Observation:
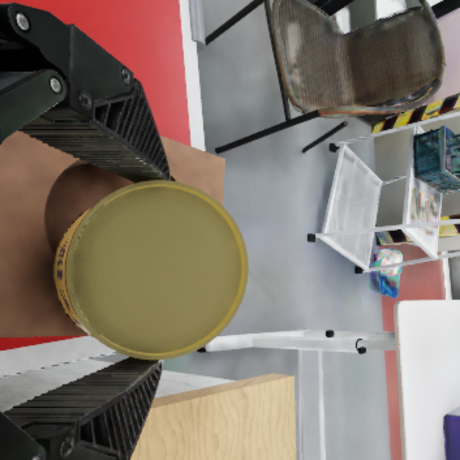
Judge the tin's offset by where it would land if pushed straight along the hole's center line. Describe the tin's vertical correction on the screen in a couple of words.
Move it up
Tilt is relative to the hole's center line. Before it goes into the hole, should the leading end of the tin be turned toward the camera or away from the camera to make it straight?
toward
